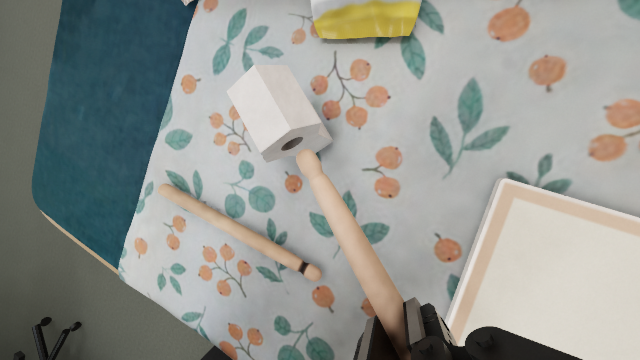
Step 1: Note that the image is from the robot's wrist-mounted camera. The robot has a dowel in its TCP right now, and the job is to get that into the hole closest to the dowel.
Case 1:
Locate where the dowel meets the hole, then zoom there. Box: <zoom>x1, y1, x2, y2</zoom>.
<zoom>250, 110, 360, 220</zoom>
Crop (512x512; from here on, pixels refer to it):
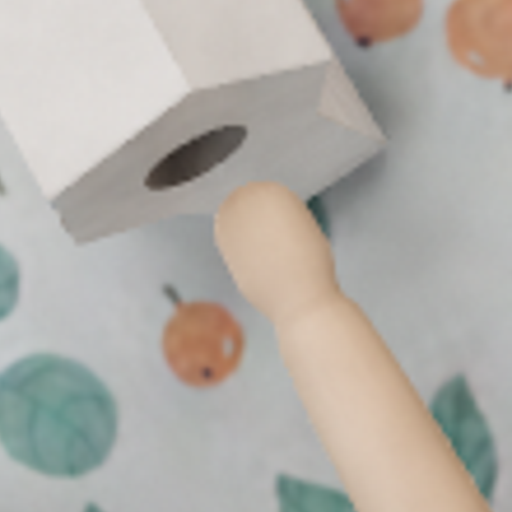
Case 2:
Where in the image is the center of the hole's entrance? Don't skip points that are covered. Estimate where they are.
(196,158)
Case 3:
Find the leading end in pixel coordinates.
(242,191)
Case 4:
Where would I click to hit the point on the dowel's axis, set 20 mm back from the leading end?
(299,294)
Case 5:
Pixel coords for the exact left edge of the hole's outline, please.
(146,187)
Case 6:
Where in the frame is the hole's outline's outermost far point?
(205,173)
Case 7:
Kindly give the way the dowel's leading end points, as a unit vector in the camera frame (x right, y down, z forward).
[-0.46, -0.81, 0.37]
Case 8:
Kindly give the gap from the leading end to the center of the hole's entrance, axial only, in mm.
10.6 mm
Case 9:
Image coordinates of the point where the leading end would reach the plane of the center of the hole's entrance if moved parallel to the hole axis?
(209,134)
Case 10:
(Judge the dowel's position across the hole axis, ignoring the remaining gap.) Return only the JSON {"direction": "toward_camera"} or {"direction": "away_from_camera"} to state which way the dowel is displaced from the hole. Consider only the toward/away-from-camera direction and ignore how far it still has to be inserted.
{"direction": "toward_camera"}
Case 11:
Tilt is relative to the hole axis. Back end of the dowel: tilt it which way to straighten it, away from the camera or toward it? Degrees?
Away from the camera, 15°
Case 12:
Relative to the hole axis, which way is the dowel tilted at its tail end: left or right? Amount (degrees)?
left, 1 degree
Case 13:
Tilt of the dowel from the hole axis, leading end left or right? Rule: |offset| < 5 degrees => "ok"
ok
